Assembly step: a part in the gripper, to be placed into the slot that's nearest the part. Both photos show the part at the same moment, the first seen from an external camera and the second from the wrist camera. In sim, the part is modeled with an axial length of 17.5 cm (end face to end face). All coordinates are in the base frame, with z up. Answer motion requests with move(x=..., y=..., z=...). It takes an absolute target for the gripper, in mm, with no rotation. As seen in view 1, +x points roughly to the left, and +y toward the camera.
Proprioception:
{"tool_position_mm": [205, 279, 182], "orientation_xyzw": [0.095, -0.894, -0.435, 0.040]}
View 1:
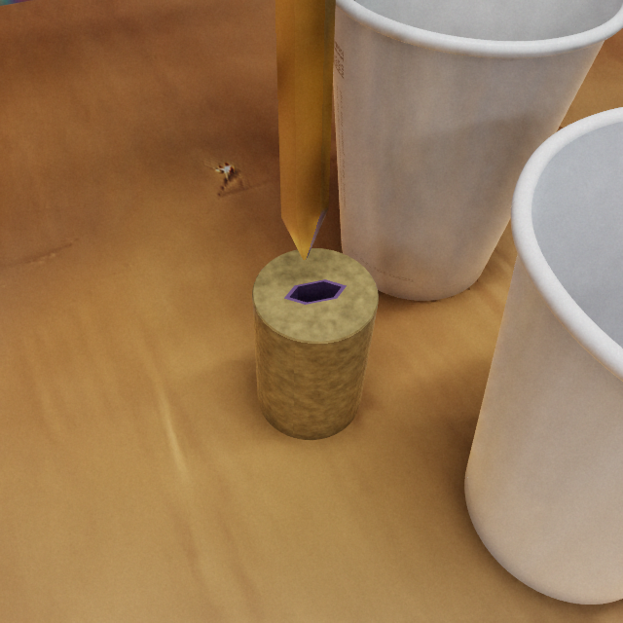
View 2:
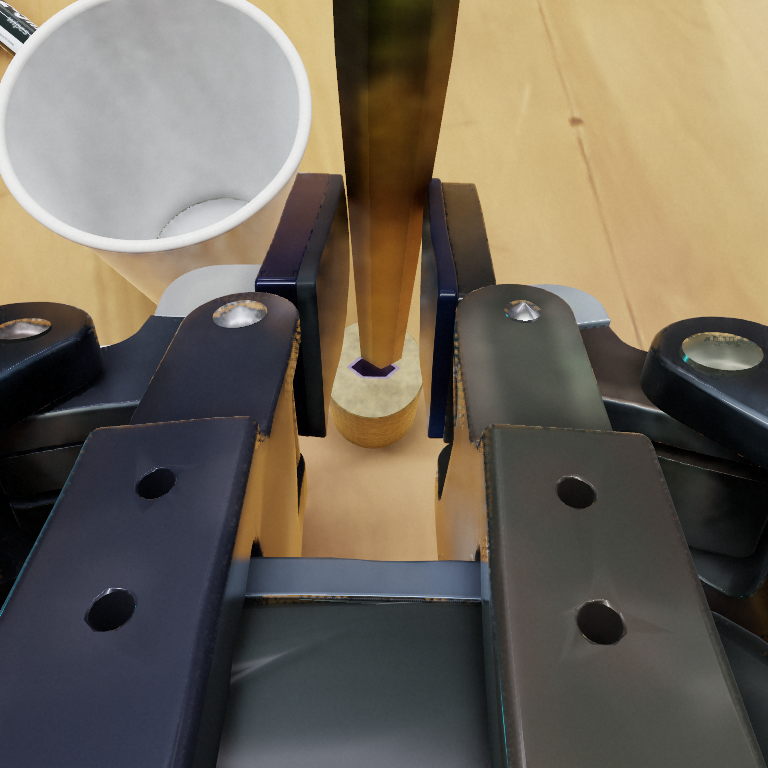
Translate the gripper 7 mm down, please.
move(x=205, y=279, z=175)

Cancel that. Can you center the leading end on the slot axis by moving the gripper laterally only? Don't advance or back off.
move(x=202, y=282, z=182)
